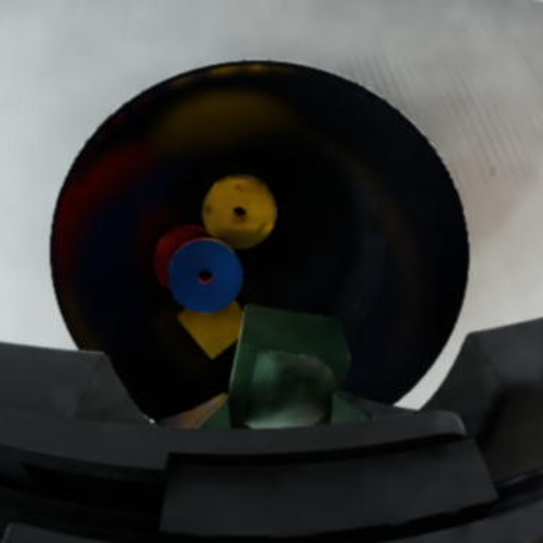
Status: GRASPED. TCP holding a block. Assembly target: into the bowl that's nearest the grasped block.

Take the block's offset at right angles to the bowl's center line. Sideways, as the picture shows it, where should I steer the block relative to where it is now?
Further left
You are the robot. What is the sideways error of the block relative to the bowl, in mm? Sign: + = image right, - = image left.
+11.6 mm
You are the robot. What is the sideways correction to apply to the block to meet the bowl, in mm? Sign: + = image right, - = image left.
-11.6 mm
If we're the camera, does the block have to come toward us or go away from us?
toward us
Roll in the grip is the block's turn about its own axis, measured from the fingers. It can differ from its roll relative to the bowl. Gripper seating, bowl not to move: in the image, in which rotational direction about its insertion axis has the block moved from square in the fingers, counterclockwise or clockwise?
Clockwise
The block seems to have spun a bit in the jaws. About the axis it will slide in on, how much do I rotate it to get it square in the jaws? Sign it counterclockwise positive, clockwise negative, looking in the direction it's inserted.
13°
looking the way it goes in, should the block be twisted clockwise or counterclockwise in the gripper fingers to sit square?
counterclockwise
